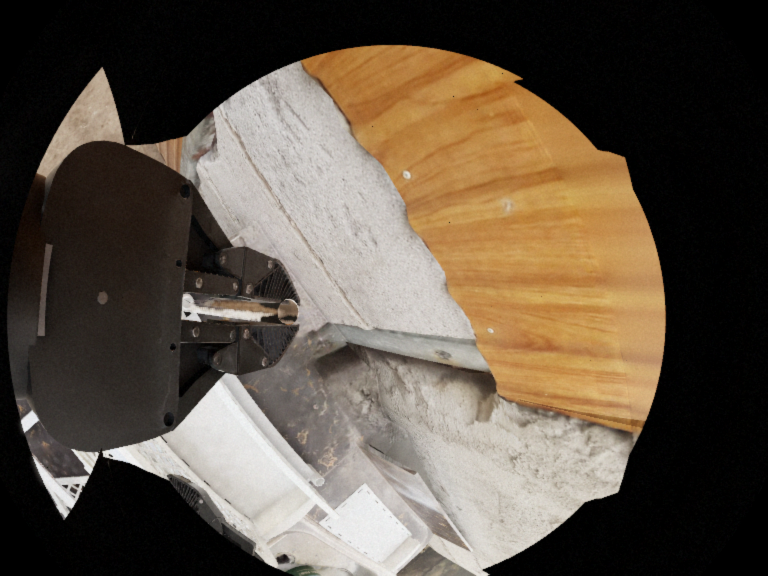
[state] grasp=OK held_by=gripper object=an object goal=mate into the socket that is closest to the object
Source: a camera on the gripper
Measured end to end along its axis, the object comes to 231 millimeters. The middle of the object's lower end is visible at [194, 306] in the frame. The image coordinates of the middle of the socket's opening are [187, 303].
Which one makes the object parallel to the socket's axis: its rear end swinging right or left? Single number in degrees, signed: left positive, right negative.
11

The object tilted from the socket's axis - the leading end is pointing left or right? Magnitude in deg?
11° left

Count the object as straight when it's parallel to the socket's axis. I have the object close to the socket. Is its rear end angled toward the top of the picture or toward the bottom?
Top

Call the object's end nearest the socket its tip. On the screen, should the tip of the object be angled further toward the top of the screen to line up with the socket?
Yes

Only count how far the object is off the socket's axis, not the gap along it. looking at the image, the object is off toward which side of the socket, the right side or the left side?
the right side

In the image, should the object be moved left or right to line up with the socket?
Left
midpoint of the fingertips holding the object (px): [283, 314]
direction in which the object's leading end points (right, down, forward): [-0.78, 0.04, 0.63]
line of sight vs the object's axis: 14°
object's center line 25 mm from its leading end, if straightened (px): [195, 308]
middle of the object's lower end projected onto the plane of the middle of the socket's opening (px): [193, 305]
